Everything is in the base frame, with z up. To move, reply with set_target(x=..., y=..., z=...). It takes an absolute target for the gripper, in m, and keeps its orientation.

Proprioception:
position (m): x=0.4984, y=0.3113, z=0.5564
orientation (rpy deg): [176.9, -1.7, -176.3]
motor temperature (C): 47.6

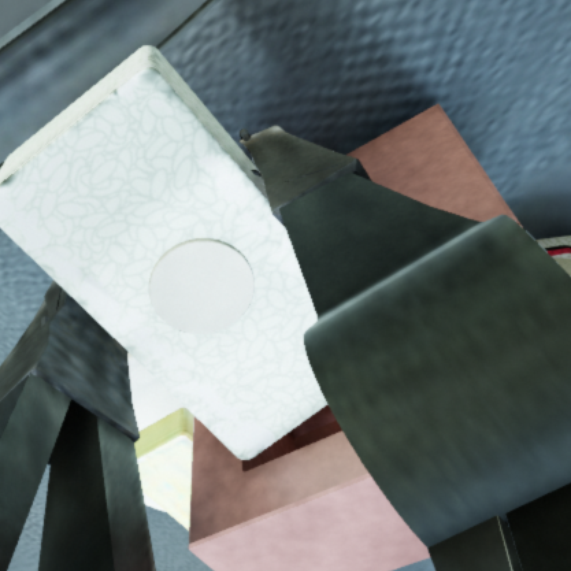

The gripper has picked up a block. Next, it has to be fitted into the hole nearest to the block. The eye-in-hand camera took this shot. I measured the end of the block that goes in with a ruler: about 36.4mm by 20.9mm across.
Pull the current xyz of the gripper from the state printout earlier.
x=0.4984, y=0.3113, z=0.5564
